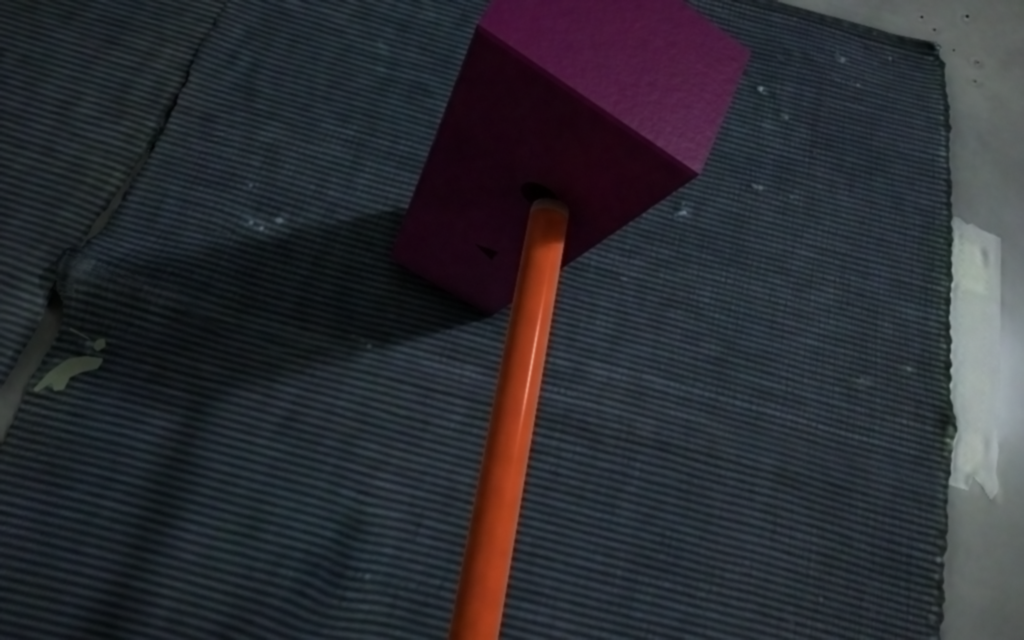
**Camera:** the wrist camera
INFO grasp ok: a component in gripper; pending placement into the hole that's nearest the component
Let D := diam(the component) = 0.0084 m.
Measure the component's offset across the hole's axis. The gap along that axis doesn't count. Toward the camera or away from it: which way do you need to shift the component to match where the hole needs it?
Away
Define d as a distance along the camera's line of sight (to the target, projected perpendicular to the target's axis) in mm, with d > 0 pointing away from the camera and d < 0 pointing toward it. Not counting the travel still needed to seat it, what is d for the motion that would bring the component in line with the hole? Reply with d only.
2.4
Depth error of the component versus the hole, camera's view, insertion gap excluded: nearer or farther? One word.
nearer
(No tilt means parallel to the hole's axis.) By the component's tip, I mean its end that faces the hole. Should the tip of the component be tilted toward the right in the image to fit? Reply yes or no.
yes
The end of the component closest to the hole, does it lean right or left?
It leans left.
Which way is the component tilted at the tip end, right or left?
Left
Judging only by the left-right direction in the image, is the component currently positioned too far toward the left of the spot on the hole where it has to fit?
No
